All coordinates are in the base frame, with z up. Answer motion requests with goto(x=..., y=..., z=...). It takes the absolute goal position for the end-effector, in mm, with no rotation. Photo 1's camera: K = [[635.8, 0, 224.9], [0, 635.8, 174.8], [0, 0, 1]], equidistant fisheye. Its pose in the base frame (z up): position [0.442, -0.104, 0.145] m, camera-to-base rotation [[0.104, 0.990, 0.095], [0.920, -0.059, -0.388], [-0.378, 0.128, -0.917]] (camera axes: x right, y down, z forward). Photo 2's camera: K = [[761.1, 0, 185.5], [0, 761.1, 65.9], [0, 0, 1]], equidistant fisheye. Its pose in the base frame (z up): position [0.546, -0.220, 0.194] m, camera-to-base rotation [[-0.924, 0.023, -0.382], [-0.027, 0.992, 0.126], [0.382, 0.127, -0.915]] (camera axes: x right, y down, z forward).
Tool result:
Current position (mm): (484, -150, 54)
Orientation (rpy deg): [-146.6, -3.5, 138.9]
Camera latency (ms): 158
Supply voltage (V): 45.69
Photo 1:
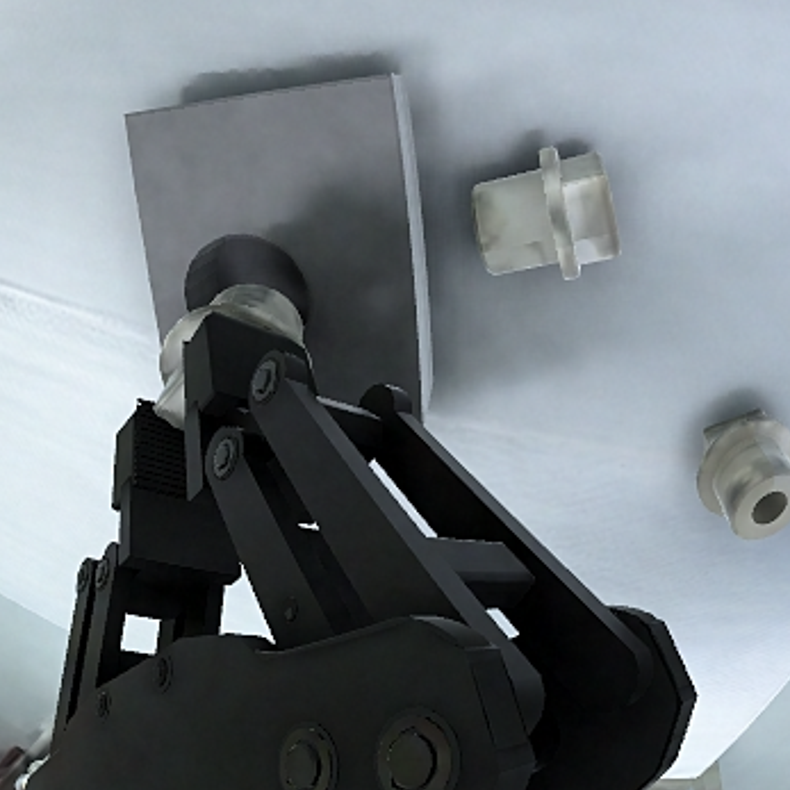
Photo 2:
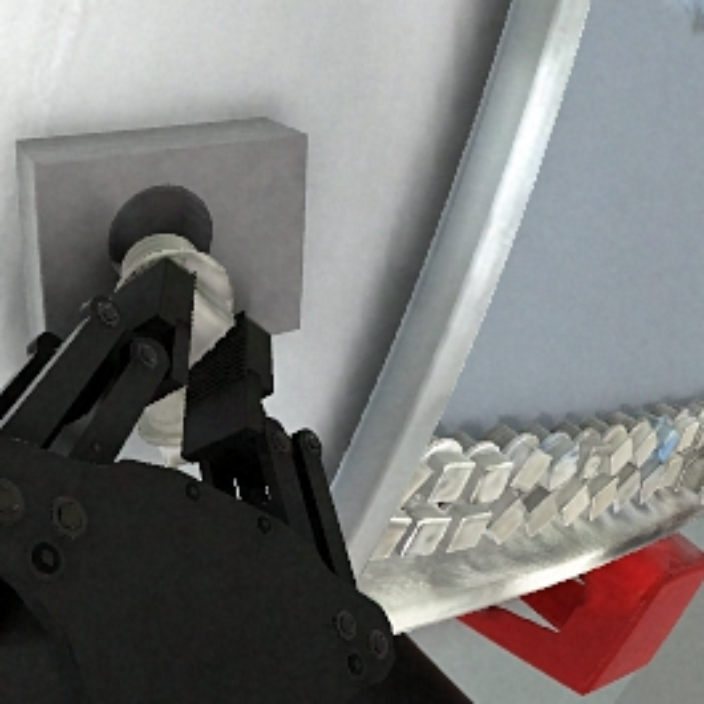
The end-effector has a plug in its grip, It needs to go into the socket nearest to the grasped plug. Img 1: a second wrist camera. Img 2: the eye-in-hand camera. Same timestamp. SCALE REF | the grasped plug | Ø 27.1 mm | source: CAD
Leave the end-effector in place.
goto(x=484, y=-150, z=54)
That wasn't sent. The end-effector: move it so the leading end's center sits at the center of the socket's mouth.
goto(x=481, y=-155, z=47)
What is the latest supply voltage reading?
45.69 V
